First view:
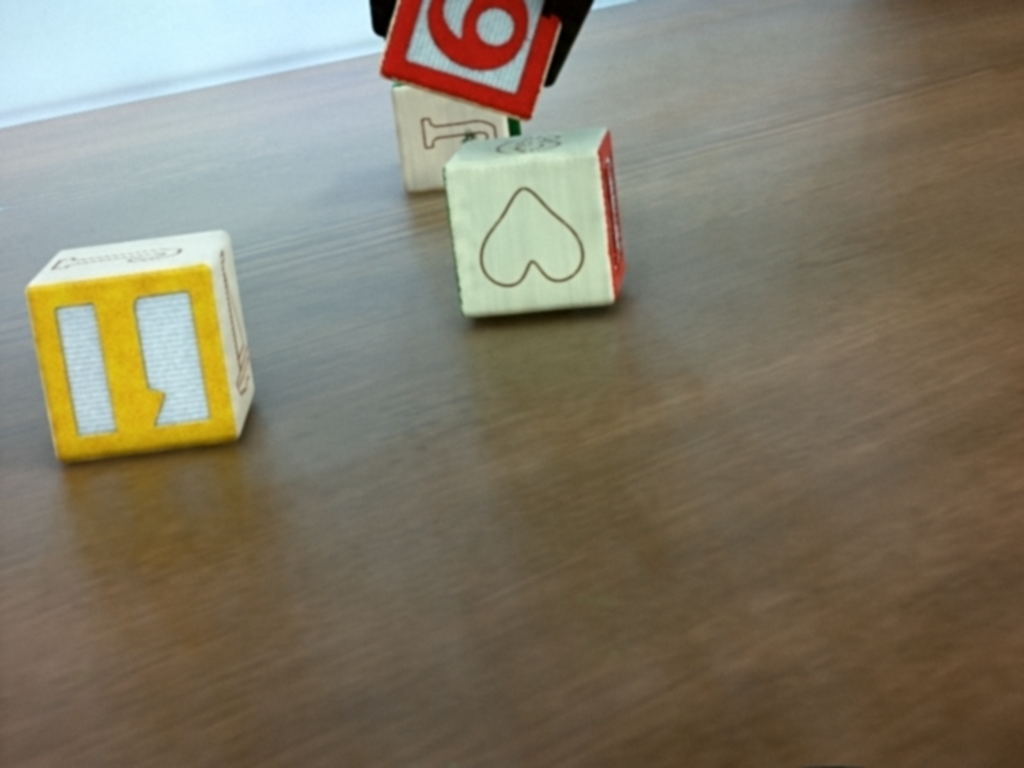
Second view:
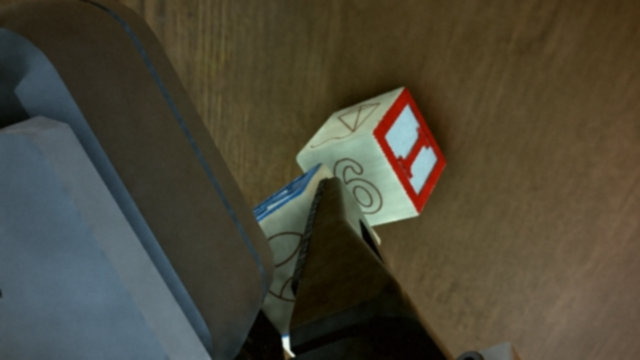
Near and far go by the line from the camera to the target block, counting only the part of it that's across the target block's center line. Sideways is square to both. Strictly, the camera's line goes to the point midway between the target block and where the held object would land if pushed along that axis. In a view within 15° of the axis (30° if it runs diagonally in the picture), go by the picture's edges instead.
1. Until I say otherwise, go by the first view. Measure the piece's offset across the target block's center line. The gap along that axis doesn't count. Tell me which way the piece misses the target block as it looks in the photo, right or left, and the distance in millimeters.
Left, 13.6 millimeters

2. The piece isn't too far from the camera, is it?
No, it isn't.

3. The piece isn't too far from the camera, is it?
No, it isn't.

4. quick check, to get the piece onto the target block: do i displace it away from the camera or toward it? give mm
away from the camera, 2.1 mm

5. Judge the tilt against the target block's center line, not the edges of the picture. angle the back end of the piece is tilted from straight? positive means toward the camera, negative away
-6.9°

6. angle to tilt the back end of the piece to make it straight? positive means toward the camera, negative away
+6.9°

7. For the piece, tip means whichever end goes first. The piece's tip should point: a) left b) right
b
